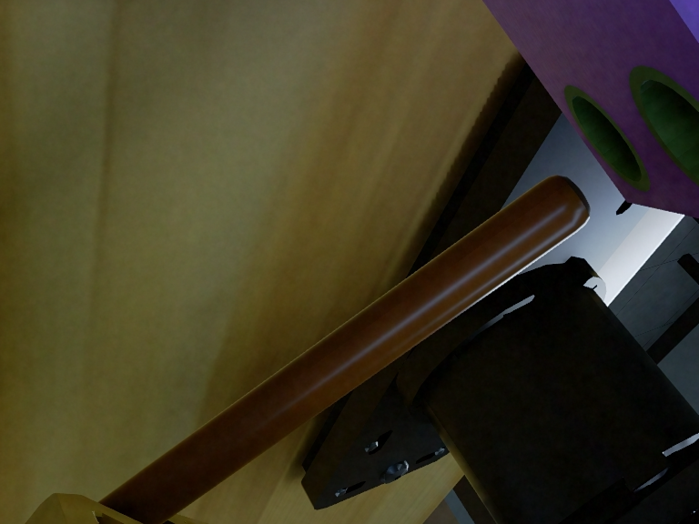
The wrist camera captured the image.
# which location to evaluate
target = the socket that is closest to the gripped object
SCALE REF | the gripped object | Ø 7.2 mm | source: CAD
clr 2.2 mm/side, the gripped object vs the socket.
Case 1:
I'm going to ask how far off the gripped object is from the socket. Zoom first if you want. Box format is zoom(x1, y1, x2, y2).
zoom(349, 50, 699, 400)
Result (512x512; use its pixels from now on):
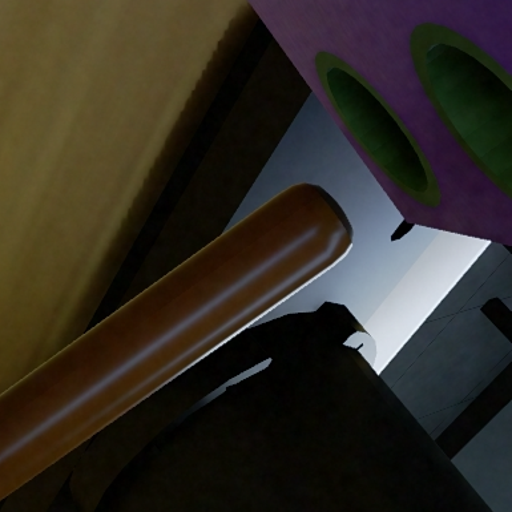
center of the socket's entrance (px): (375, 130)
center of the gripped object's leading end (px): (337, 207)
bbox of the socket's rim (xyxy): [326, 66, 427, 192]
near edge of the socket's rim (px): (391, 116)
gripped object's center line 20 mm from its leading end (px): (134, 352)
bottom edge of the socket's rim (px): (424, 191)

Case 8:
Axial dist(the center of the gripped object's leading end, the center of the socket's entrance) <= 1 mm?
no
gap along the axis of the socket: 0.5 cm
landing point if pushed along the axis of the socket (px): (385, 171)
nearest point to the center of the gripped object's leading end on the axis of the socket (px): (324, 167)
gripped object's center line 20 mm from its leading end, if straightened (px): (136, 355)

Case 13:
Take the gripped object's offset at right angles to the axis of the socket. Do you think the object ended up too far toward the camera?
No

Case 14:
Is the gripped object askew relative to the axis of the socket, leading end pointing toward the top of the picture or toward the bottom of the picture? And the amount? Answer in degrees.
1° down

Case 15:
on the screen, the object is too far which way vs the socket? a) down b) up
a
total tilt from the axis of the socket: 1°
